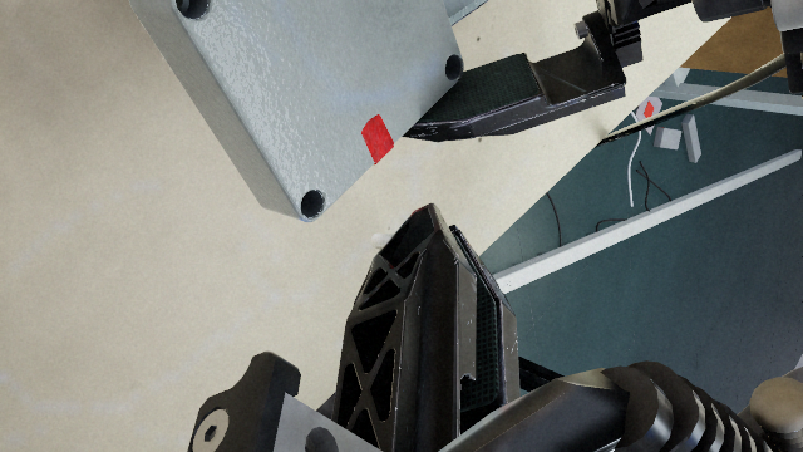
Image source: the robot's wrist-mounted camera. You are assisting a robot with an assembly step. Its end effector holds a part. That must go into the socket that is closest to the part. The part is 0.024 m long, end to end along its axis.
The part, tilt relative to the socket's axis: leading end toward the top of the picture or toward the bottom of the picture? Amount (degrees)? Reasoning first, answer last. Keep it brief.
Leading end at [374, 240]
10 mm back along its center line: [404, 242]
If it were straight, that would be at [401, 250]
The difference has a component of 8.2 px toward the top of the picture
At about 3.91 px/mm, that's 8.2 / 3.91 = 2.1 mm
Its tail end leans asin(2.1 / 10) = 12° that way, so its leading end points toward the bottom of the picture
Answer: 12° down
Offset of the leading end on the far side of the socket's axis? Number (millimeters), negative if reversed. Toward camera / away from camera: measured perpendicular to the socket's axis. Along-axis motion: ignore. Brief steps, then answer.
Leading end at [374, 240], socket at [312, 204]
Gap along the axis ≈ 22.8 mm
Pushed straight in, it lands at [319, 220]
Its miss has a component of 11.9 px further from the camera
Scale that way ≈ 2.62 px/mm
Offset = 11.9 / 2.62 = 4.5 mm
Answer: 4.5
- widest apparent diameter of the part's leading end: 16 px
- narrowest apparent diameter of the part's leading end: 10 px
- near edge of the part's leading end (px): [369, 238]
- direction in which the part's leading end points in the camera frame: [-0.79, -0.05, 0.62]
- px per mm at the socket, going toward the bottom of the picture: 3.5
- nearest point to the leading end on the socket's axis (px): [368, 223]
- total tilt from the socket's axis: 12°
